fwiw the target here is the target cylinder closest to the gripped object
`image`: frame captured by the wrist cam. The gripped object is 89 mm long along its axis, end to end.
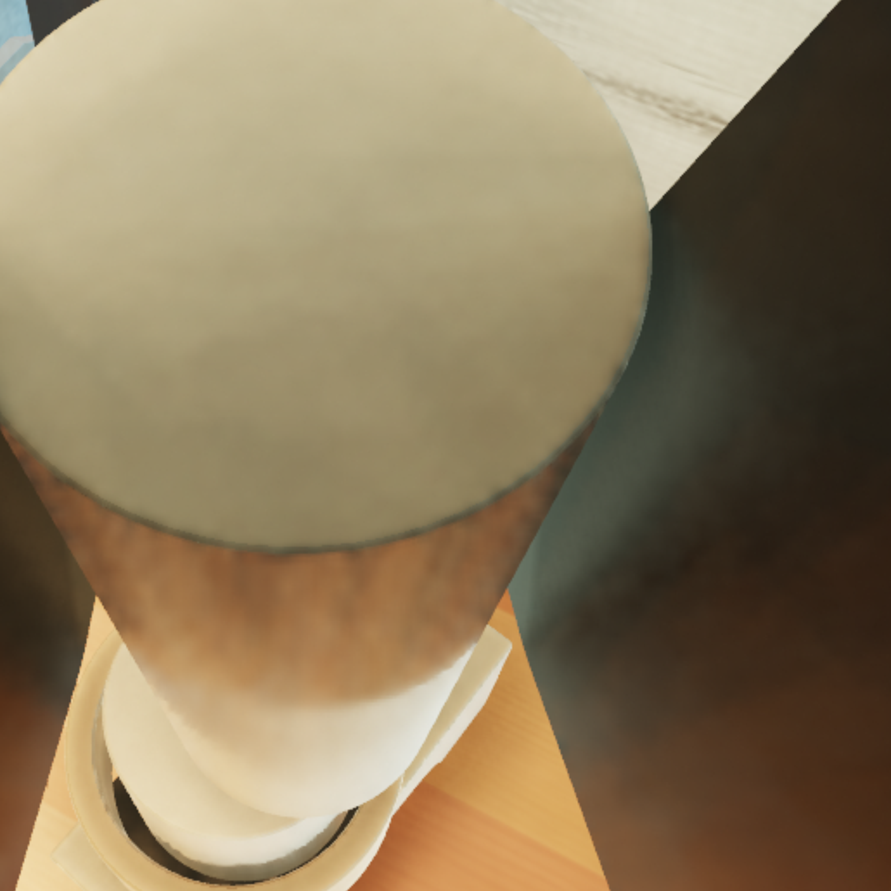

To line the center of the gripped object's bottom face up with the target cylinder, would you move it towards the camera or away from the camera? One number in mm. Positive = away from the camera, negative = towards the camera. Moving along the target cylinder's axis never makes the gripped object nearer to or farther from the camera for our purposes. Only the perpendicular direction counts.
-1.2

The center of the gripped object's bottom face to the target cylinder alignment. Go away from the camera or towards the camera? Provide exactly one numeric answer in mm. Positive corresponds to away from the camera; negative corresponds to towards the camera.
-1.2

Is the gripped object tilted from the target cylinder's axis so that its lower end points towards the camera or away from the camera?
Away

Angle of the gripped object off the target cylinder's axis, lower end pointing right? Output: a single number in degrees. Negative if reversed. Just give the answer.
+1
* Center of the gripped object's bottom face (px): [302, 676]
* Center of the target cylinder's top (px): [235, 700]
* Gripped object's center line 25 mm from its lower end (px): [301, 616]
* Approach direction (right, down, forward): [0.01, 0.51, 0.86]
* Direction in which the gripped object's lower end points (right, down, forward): [0.01, 0.44, 0.90]
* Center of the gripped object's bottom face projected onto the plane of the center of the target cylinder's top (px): [302, 682]
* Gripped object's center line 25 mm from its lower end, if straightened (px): [302, 593]
